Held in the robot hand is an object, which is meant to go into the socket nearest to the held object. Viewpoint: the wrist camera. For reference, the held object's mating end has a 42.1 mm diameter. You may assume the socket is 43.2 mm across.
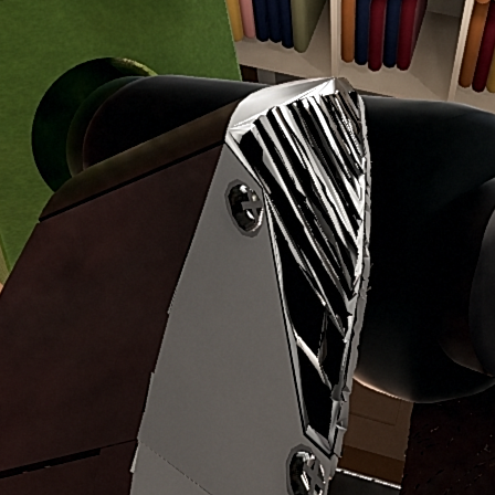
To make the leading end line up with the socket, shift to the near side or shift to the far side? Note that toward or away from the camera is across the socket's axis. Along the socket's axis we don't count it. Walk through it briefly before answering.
Leading end at (131, 143), socket at (111, 135)
Gap along the axis ≈ 7.3 mm
Pushed straight in, it lands at (121, 140)
Its miss has a component of 10.7 px to the far side
Scale that way ≈ 3.43 px/mm
Offset = 10.7 / 3.43 = 3.1 mm
Answer: Near side
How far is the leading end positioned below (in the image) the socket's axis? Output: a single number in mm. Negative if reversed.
+0.5
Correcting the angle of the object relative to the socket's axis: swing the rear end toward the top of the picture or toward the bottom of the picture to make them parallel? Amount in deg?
1 deg up
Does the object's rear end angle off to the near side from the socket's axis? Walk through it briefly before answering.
If it were straight, the object would be seen about 24° from end-on
It's seen about 27° from end-on
Its rear end leans 27 - 24 = 3° to the far side, so its leading end points to the near side
Answer: No
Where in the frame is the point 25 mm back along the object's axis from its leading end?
(176, 159)
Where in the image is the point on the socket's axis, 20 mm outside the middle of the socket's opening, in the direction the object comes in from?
(141, 144)
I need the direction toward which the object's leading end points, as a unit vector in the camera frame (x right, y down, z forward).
[-0.65, -0.15, 0.75]
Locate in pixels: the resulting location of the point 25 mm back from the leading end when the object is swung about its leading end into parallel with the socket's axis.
(172, 156)
